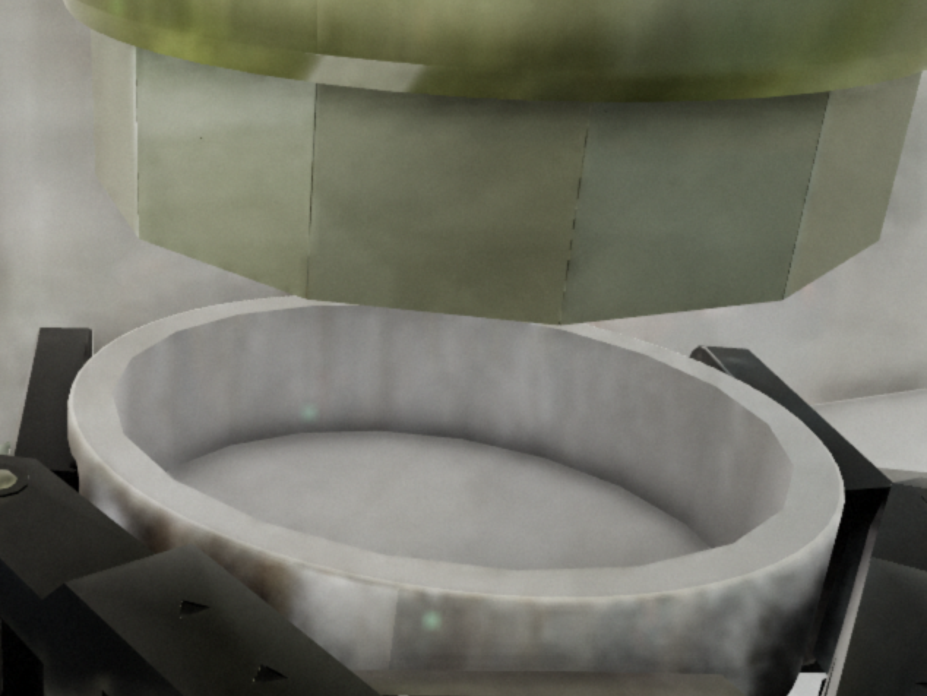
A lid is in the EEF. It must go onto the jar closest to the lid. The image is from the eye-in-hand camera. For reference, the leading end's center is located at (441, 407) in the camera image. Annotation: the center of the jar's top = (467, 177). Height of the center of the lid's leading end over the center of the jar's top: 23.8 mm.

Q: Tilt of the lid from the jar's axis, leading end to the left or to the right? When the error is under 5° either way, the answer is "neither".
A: neither
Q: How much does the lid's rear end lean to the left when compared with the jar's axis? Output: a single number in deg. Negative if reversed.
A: 1
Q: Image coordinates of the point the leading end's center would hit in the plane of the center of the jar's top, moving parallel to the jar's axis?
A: (466, 177)
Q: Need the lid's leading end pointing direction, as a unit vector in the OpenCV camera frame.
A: [0.05, -0.92, -0.39]
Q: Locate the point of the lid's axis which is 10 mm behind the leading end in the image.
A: (429, 497)
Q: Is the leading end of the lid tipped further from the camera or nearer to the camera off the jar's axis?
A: Further
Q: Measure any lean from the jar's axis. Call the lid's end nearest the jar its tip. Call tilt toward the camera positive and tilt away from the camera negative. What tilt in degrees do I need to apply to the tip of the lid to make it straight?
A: +6°
